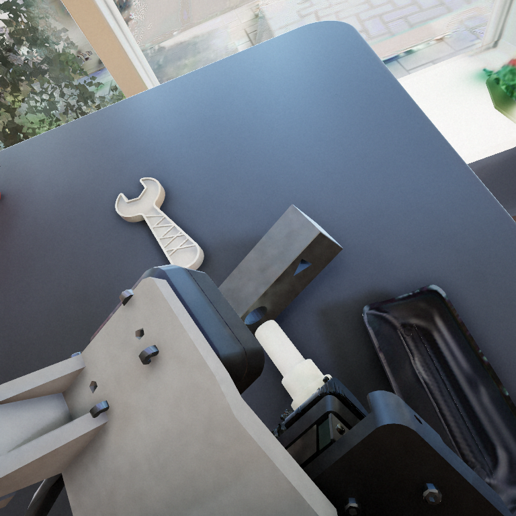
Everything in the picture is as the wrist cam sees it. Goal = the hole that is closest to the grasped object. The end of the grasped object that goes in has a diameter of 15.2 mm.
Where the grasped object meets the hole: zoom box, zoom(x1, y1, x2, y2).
zoom(220, 300, 350, 430)
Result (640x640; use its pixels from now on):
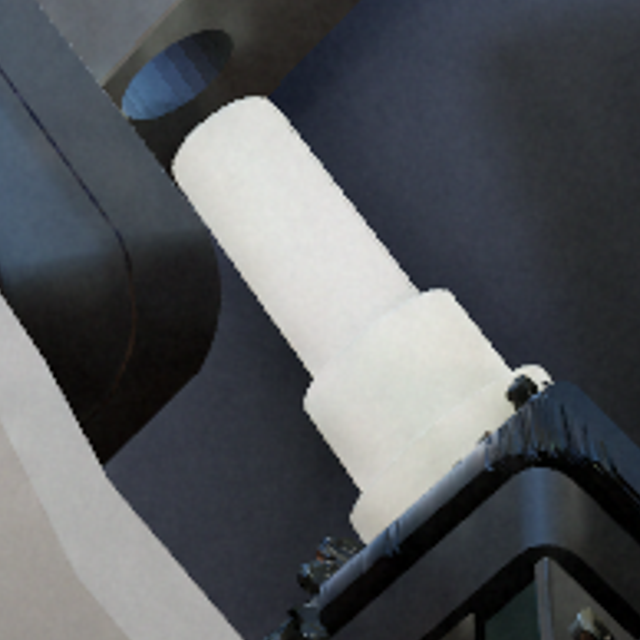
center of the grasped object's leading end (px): (220, 135)
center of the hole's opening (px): (178, 75)
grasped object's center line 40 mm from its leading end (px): (420, 409)
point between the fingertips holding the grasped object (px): (504, 509)
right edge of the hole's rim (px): (231, 36)
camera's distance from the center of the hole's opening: 20.4 cm
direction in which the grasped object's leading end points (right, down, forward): [-0.55, -0.65, 0.53]
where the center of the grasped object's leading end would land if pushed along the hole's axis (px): (182, 80)
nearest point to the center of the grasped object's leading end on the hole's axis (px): (216, 130)
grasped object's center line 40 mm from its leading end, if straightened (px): (413, 412)
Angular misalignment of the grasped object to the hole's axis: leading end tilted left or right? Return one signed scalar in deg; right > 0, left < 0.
-1
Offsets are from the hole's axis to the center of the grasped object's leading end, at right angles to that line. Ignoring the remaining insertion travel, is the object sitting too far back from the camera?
Yes.
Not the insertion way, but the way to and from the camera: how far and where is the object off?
2.0 mm too far from the camera
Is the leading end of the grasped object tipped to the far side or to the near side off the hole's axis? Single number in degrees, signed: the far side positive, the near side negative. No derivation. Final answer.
-1
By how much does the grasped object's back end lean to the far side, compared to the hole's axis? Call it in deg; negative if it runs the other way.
1
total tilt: 2°
